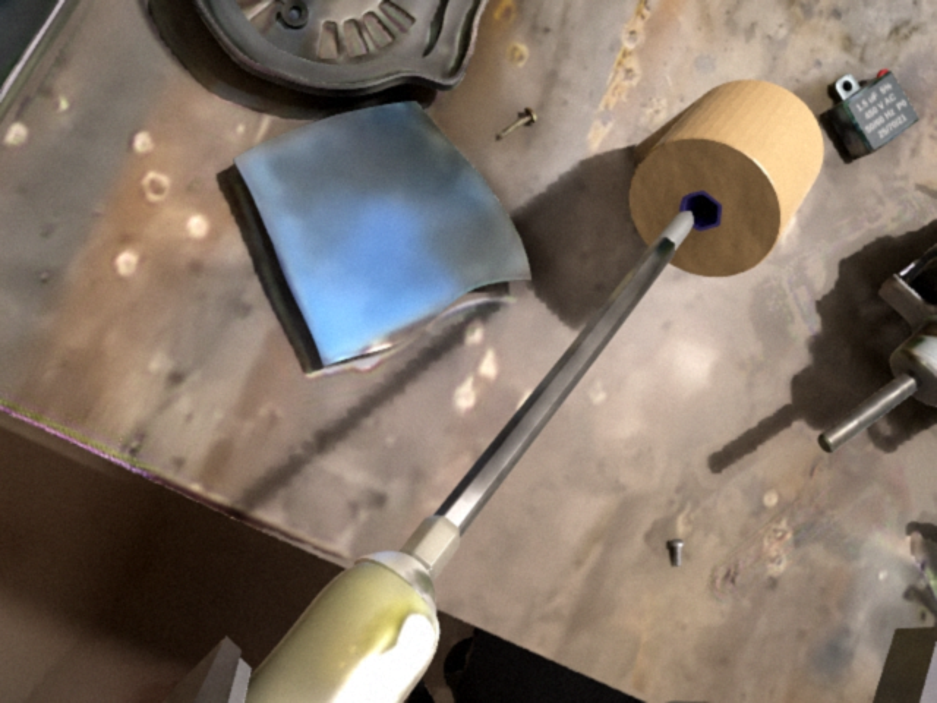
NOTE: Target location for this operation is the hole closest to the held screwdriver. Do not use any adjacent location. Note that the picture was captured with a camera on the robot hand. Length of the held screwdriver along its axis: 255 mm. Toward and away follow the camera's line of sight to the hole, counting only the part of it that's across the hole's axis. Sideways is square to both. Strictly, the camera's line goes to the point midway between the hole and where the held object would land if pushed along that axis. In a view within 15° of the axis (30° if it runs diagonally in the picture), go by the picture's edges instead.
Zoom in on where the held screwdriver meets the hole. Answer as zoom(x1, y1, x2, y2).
zoom(620, 130, 770, 280)
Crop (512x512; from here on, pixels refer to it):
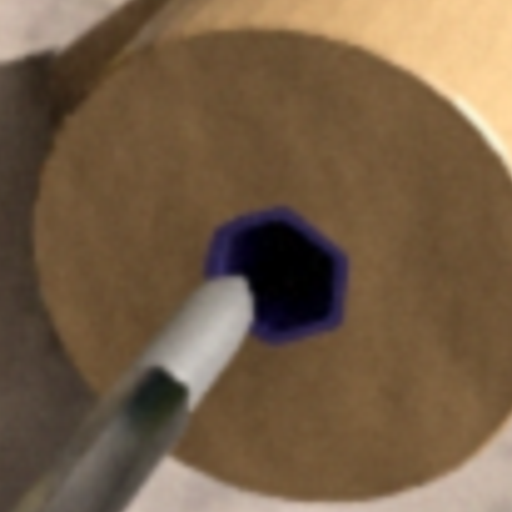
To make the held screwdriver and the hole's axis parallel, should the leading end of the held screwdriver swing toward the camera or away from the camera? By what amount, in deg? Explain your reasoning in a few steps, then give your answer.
If it were straight, the held screwdriver would be seen about 36° from end-on
It's seen about 35° from end-on
Its back end leans 36 - 35 = 1° toward the camera, so its leading end points away from the camera
So: toward, 1 deg
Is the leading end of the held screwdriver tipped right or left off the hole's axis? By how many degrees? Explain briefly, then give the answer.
Leading end at [241, 282]
30 mm back along its center line: [106, 457]
If it were straight, that would be at [104, 460]
The difference has a component of 0.4 px right
At about 12.3 px/mm, that's 0.4 / 12.3 = 0.0 mm
Its back end leans asin(0.0 / 30) = 0° that way
So: 0 deg
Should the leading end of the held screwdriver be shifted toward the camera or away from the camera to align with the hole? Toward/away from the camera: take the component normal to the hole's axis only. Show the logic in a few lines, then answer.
Leading end at [241, 282], hole at [277, 277]
Gap along the axis ≈ 7.5 mm
Pushed straight in, it lands at [272, 242]
Its miss has a component of 25.0 px toward the camera
Scale that way ≈ 9.54 px/mm
Offset = 25.0 / 9.54 = 2.6 mm
So: away
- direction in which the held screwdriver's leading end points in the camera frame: [0.54, -0.58, 0.61]
